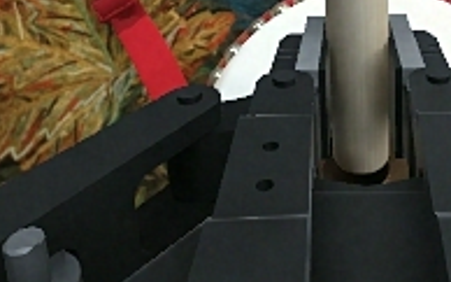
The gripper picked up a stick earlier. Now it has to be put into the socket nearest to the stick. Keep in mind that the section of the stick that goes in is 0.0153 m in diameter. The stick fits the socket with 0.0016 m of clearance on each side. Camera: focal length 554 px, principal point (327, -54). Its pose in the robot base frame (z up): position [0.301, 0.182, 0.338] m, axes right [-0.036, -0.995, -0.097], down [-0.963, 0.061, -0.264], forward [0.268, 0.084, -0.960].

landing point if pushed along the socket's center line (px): (361, 163)

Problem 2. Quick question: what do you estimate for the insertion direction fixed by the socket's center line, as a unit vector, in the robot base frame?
[-0.83, -0.05, -0.55]

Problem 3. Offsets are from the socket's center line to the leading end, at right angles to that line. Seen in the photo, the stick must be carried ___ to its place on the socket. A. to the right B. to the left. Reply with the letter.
B

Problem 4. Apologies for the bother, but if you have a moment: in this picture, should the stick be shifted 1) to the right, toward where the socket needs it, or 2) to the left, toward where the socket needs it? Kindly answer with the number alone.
2

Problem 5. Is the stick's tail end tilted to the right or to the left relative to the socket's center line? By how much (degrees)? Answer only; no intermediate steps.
6° right

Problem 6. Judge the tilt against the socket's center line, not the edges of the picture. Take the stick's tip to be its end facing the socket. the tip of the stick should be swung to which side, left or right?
right

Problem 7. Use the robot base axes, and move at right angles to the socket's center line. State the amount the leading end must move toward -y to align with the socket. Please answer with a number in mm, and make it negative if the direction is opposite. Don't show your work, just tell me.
-2

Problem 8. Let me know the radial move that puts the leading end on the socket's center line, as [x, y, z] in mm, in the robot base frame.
[-1.4, 1.8, 1.9]

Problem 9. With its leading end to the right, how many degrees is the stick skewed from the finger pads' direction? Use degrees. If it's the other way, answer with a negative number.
0

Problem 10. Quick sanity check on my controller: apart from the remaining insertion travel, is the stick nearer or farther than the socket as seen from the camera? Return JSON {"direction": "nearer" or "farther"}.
{"direction": "farther"}
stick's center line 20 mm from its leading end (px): (359, 93)

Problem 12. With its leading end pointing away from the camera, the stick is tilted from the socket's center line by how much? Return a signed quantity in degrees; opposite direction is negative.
1

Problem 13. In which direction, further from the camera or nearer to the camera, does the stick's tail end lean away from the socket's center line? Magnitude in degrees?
1° nearer
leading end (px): (360, 157)
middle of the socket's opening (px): (355, 169)
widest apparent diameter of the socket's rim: 69 px
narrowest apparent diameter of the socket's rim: 48 px
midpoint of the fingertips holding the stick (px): (358, 57)
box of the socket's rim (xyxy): [320, 147, 389, 195]
